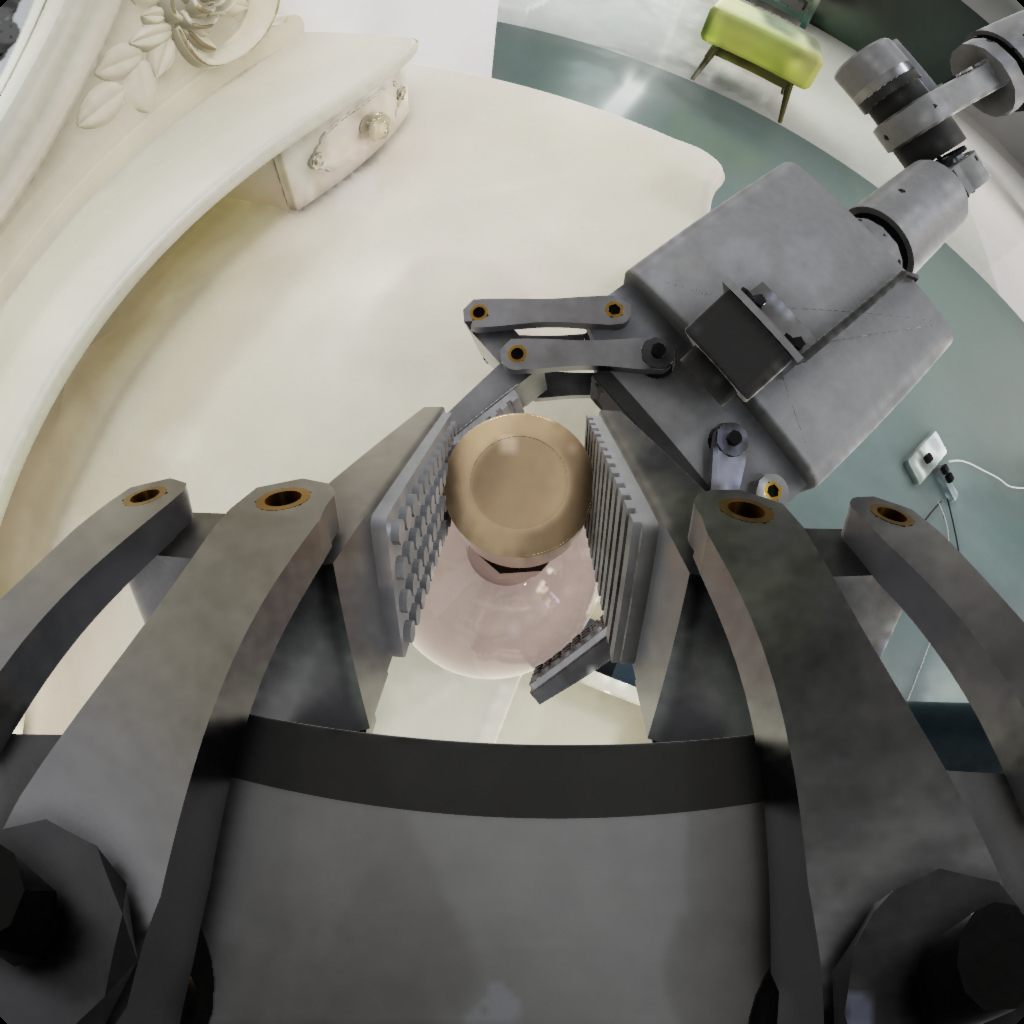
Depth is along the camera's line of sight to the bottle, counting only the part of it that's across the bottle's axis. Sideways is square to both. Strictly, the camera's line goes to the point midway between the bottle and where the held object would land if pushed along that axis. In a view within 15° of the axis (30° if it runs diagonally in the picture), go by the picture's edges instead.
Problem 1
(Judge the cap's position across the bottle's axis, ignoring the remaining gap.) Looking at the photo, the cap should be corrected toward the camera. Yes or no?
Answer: Yes
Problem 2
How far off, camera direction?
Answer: 3.3 mm too far from the camera.
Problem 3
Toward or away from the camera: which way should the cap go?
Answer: Toward the camera
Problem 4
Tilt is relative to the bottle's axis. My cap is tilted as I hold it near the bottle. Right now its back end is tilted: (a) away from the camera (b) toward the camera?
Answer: b
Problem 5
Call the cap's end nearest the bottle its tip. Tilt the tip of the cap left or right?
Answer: Left
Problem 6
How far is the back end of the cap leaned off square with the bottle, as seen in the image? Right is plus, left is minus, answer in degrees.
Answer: -6°
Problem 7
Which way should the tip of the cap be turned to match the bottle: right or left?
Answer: Left
